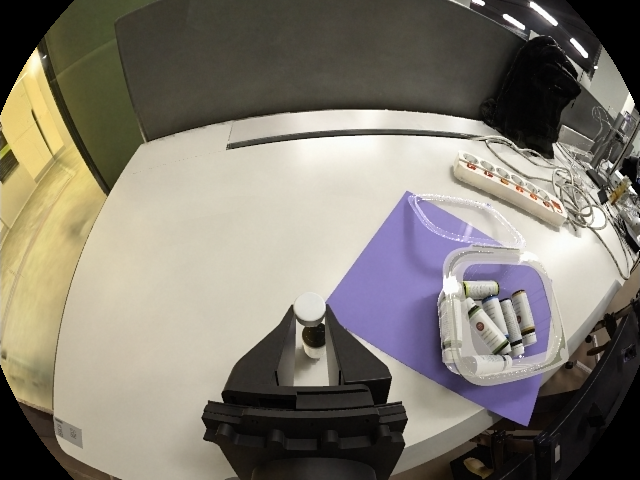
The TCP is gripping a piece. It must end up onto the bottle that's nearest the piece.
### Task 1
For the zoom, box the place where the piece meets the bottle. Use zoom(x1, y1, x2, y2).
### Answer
zoom(250, 260, 350, 360)
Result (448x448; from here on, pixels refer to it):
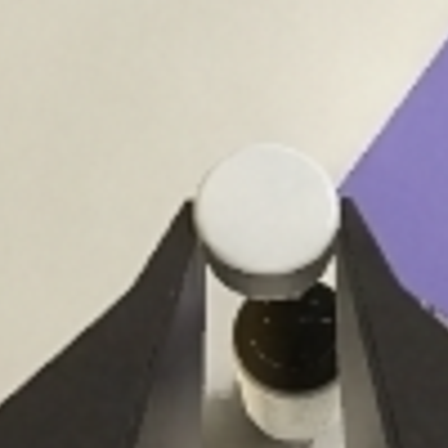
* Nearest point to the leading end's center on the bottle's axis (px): [294, 273]
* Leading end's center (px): [268, 237]
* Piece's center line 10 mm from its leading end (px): [266, 215]
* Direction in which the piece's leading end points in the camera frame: [-0.01, 0.60, 0.80]
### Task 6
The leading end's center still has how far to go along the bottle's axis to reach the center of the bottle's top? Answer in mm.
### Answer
Hard to tell from this far: roughly 23 to 43 mm. A closer look would help.
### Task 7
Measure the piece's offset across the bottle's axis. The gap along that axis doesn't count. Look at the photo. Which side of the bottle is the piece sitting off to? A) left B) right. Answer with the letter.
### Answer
A
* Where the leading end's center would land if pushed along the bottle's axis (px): [272, 289]
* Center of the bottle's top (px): [294, 320]
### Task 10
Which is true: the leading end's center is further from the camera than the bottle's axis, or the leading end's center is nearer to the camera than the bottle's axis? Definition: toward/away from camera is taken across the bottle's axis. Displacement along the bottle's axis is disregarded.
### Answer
Further
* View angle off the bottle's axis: 15°
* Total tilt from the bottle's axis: 0°
